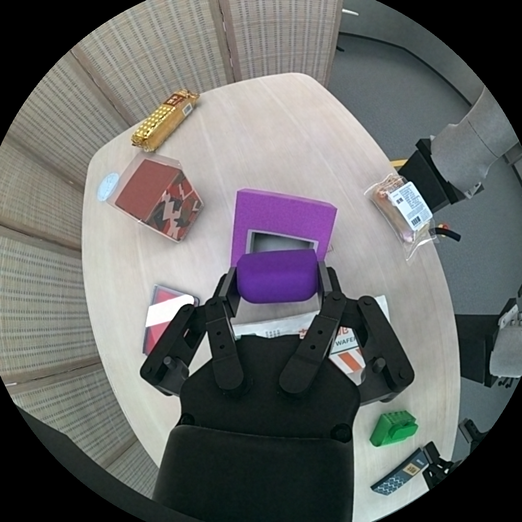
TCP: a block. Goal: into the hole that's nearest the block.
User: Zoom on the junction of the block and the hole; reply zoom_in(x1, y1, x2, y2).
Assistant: zoom_in(230, 190, 350, 310)
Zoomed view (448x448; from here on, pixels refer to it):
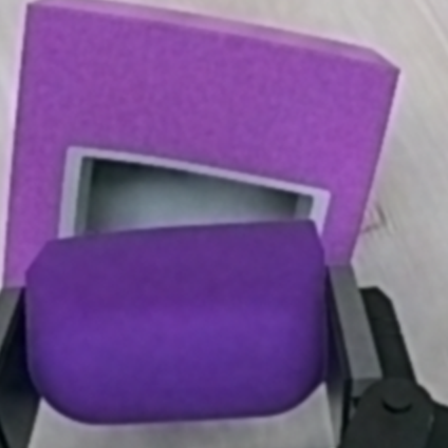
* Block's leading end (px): [184, 287]
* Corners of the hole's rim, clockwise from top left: [82, 152], [316, 194], [288, 302], [68, 262]
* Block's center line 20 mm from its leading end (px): [179, 326]
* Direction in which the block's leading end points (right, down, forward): [0.14, -0.38, 0.91]
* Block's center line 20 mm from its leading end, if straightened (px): [179, 330]

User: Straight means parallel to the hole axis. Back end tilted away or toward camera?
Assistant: toward

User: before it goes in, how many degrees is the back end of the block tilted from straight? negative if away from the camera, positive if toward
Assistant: +2.4°

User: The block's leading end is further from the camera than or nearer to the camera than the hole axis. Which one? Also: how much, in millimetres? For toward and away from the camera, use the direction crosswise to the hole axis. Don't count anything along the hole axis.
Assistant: 0.5 mm nearer

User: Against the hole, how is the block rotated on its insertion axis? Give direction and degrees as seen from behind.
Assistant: Anticlockwise 15.3°
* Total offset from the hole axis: 0.6 mm
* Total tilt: 2.4°
